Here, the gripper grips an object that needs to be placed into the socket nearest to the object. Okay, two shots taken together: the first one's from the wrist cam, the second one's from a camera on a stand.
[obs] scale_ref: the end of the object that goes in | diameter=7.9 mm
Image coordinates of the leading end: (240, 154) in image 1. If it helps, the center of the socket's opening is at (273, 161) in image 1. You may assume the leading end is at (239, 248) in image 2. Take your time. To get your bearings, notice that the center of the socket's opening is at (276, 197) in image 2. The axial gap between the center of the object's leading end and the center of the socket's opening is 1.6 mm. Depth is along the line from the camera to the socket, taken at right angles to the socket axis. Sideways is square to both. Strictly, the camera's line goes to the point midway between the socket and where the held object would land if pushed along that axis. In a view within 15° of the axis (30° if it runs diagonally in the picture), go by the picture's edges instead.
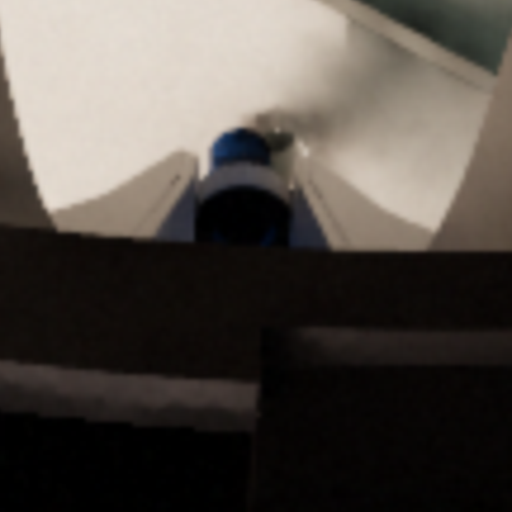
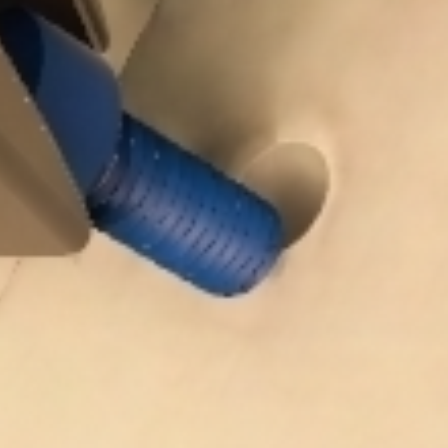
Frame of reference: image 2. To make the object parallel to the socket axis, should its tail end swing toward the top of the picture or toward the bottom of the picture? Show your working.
Leading end at (239, 248)
10 mm back along its center line: (150, 195)
If it were straight, that would be at (155, 190)
The difference has a component of 6.4 px toward the bottom of the picture
At about 14.48 px/mm, that's 6.4 / 14.48 = 0.4 mm
Its tail end leans asin(0.4 / 10) = 2° that way, so its leading end points toward the top of the picture
So: Up
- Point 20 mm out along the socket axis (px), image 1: (284, 223)
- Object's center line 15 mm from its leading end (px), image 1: (241, 194)
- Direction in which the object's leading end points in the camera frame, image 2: [0.67, 0.28, 0.68]
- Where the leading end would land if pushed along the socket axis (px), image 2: (252, 257)
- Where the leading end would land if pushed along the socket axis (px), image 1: (239, 149)
